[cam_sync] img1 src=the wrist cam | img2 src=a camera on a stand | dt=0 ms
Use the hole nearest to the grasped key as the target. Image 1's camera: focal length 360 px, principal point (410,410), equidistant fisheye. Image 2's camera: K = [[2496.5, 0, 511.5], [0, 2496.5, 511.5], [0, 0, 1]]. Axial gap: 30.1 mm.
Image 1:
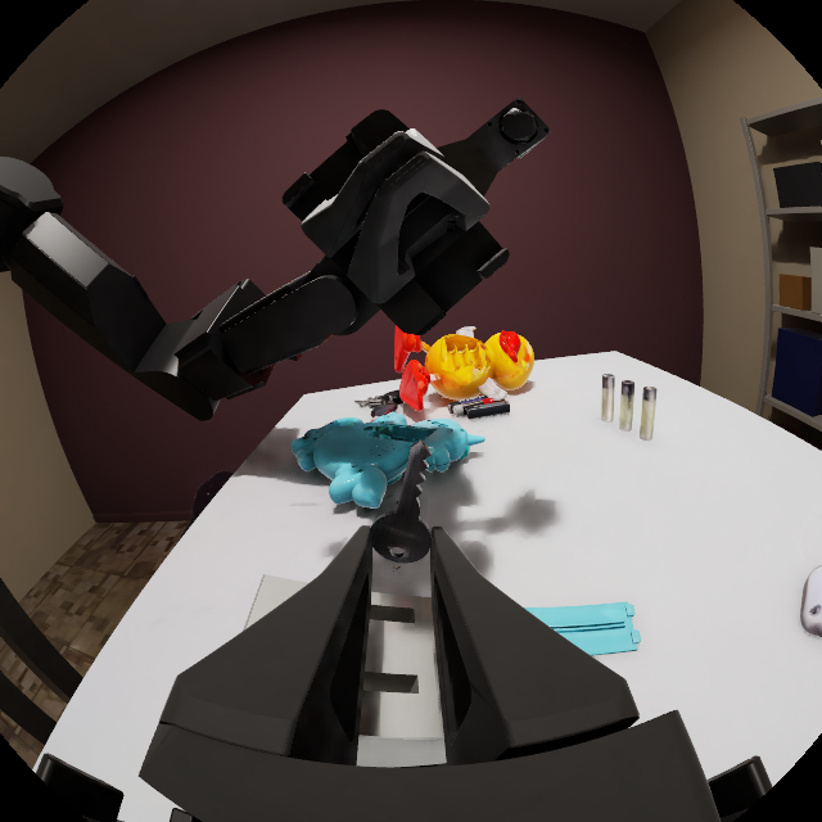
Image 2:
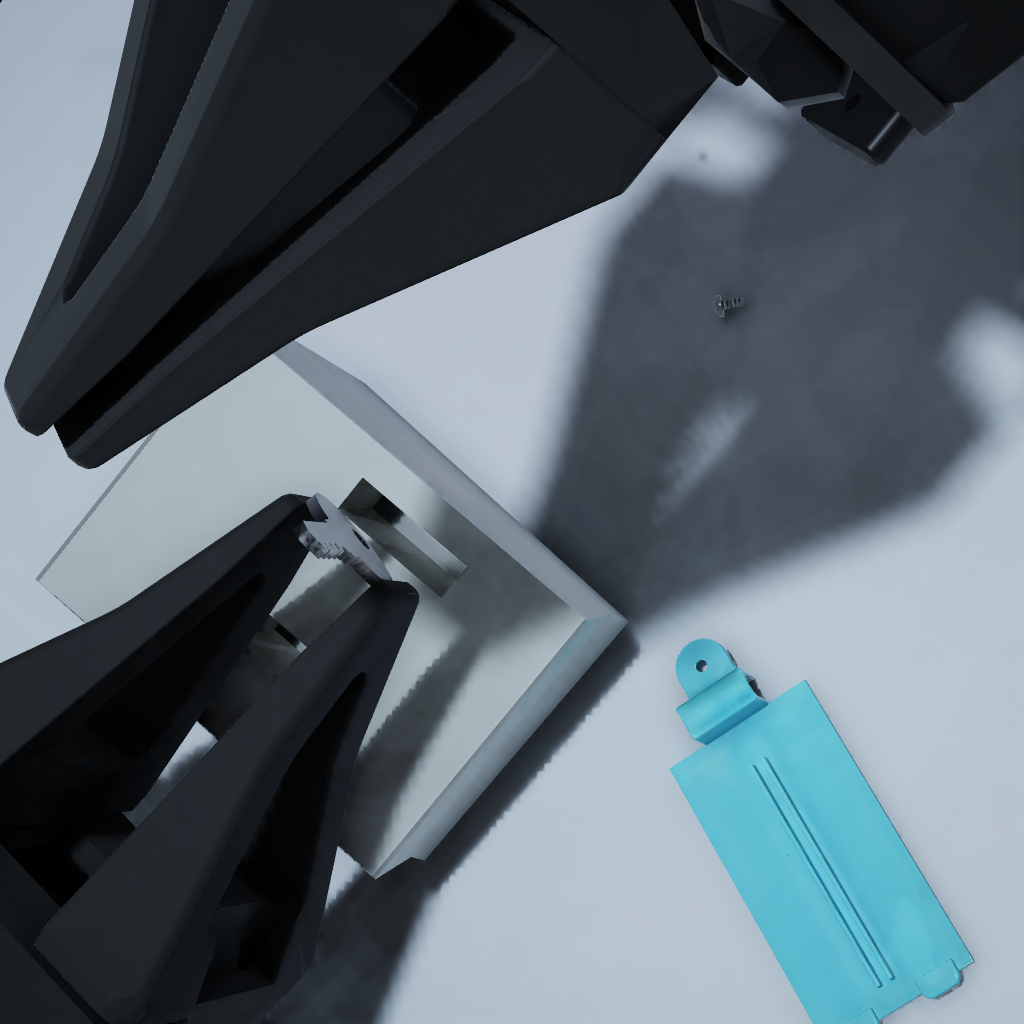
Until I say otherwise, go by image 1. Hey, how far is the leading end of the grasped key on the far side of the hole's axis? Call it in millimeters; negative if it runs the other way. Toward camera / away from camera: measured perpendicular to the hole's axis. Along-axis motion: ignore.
0
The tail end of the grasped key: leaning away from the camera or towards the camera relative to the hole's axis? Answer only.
away
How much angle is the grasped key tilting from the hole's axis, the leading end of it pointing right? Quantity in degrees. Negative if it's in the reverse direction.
-0.2
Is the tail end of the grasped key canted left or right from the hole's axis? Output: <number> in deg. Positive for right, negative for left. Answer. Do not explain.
0.2
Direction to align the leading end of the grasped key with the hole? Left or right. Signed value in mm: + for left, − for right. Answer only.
1
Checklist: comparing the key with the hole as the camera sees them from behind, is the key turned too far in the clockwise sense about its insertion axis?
Yes
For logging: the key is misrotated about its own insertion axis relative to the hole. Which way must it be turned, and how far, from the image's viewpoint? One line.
counterclockwise 10.8 degrees
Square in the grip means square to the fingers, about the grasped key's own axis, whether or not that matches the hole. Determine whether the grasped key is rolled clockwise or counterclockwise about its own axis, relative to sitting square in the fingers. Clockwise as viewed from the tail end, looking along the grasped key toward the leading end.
clockwise
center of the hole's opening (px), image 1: (381,612)
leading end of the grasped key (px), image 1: (395,560)
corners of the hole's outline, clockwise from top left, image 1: (349,601), (414,608), (414,623), (348,616)
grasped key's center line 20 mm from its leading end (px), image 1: (406,510)
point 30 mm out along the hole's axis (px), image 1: (393,559)
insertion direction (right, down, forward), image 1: [-0.18, 0.92, 0.35]
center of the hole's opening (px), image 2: (401,537)
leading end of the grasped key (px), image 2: (361,543)
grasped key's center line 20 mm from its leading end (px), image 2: (336,540)
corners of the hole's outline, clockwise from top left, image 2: (362,477), (467,566), (441,598), (337,508)
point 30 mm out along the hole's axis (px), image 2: (359,540)
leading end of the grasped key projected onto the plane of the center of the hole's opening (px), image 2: (403,540)
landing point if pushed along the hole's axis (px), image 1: (383,613)
